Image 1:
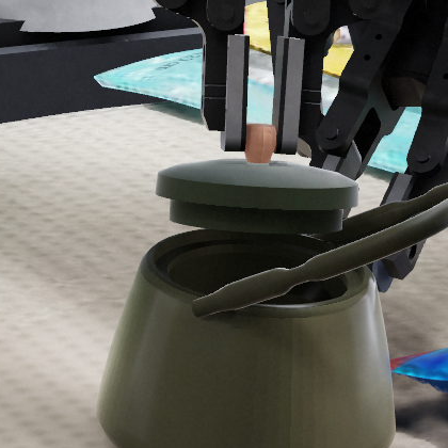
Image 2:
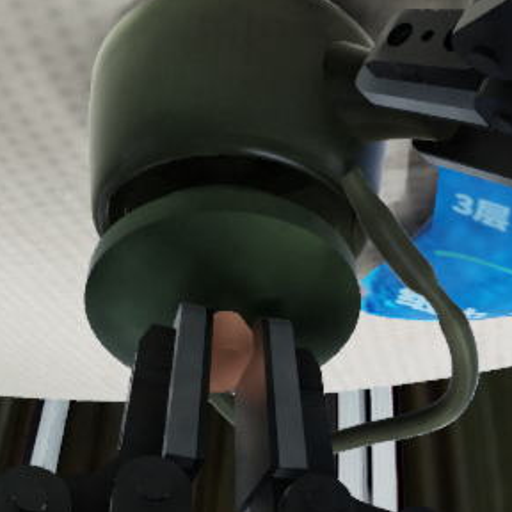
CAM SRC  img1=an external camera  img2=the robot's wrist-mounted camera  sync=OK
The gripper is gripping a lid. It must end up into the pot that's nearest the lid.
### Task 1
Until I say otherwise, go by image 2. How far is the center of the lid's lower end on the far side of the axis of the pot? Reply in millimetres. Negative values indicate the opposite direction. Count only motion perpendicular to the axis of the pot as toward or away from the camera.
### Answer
-4
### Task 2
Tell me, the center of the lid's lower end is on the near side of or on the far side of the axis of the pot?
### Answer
near side
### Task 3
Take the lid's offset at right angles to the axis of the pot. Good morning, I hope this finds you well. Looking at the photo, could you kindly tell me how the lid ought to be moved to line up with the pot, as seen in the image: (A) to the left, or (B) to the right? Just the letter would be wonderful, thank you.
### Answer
B
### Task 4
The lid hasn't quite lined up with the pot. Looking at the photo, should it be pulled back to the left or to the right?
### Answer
It should be pulled back to the right.
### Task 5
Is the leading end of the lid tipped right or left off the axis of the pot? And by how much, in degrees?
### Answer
3 deg left
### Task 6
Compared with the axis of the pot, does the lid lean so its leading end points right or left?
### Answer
left
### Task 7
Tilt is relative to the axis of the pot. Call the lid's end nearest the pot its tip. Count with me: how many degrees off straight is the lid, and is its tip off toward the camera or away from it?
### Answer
14 degrees, away from the camera.
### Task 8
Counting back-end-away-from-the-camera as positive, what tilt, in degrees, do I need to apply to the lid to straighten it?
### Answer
14 degrees
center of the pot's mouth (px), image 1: (259, 265)
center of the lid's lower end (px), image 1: (255, 223)
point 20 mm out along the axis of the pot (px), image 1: (264, 207)
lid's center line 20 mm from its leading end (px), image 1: (259, 162)
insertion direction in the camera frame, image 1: [-0.08, 0.93, 0.37]
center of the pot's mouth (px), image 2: (229, 241)
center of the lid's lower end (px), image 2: (223, 273)
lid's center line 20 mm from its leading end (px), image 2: (221, 334)
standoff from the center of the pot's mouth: 13 mm
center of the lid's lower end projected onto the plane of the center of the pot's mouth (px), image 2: (226, 232)
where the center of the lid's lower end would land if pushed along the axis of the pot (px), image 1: (252, 260)
